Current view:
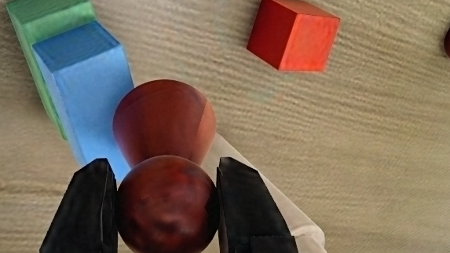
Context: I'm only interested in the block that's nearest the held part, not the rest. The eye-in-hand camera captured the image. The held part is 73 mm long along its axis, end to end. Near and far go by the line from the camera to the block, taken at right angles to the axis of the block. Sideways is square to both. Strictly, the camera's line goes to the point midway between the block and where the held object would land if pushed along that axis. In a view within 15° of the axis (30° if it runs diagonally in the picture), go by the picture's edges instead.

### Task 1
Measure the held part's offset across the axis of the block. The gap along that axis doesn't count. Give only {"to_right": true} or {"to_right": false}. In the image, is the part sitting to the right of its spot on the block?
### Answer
{"to_right": true}

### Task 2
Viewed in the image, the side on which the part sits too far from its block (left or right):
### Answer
Right

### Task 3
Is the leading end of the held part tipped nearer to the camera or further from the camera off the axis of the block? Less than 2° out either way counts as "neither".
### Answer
further

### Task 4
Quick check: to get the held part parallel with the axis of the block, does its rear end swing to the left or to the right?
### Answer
right

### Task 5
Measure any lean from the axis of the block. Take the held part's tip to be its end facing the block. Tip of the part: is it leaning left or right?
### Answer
Right.
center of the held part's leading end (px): (164, 126)
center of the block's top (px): (108, 123)
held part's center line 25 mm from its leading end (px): (165, 157)
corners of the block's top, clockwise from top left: (51, 73), (123, 43), (156, 164), (95, 194)
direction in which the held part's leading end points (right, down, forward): [-0.01, -0.42, 0.91]
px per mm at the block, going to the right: 2.6
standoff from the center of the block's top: 12.5 mm
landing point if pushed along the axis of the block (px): (150, 111)
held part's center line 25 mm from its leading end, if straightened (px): (195, 158)
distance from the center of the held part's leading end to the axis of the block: 17.9 mm
